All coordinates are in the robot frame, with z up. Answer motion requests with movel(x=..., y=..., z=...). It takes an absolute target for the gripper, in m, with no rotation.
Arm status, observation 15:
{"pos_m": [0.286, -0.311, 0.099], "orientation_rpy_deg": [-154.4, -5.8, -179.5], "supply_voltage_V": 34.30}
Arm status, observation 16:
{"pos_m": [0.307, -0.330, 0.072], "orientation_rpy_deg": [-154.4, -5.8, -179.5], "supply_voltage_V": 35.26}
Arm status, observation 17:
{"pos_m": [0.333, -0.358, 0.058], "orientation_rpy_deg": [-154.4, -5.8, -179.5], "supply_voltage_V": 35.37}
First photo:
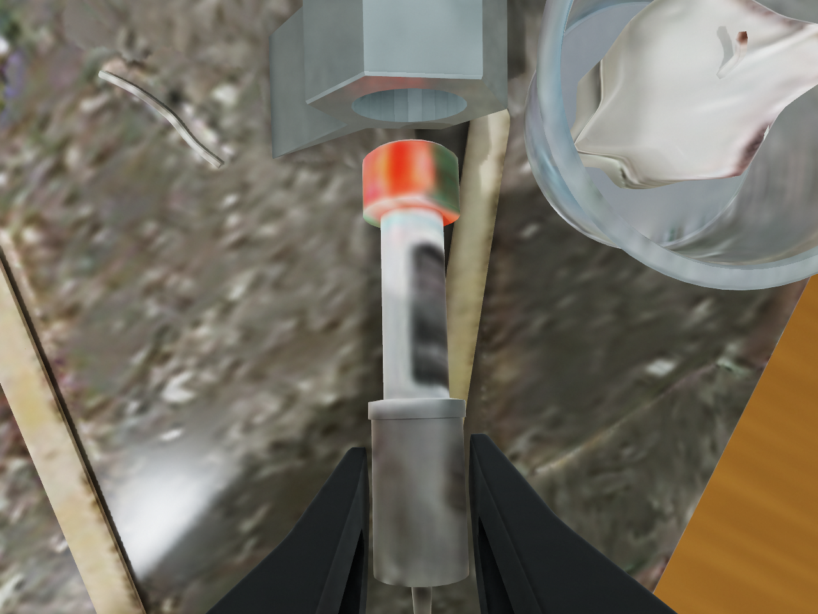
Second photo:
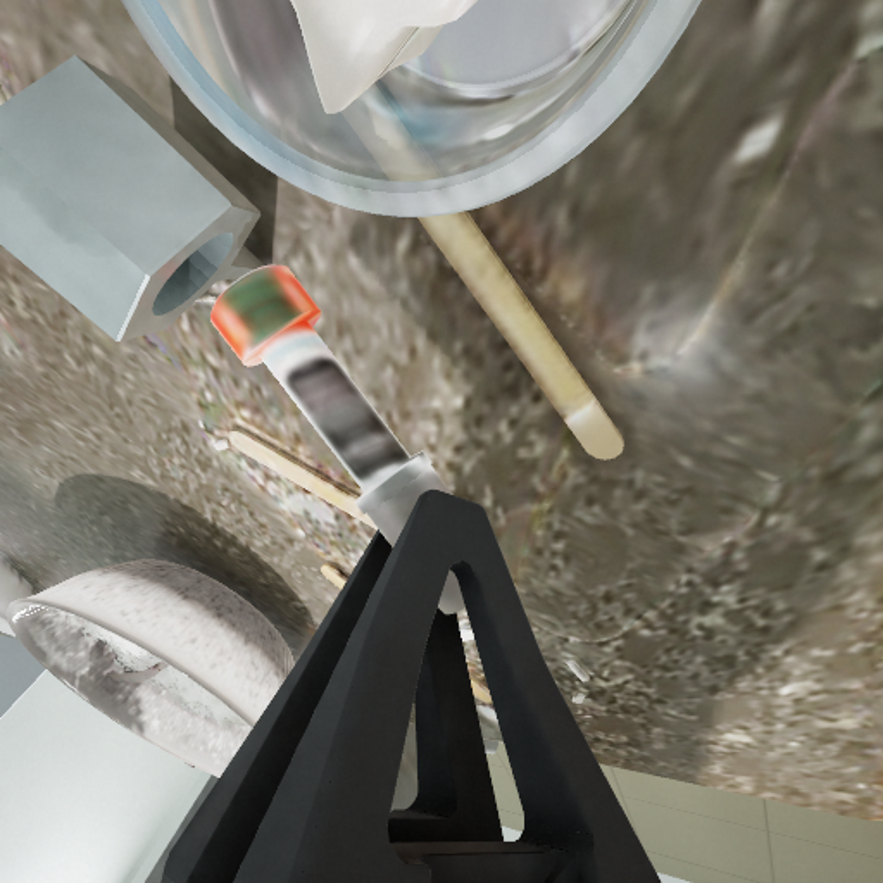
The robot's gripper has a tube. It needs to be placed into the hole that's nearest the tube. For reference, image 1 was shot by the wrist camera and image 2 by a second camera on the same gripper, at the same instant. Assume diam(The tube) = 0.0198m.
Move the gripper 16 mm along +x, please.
movel(x=0.349, y=-0.358, z=0.058)
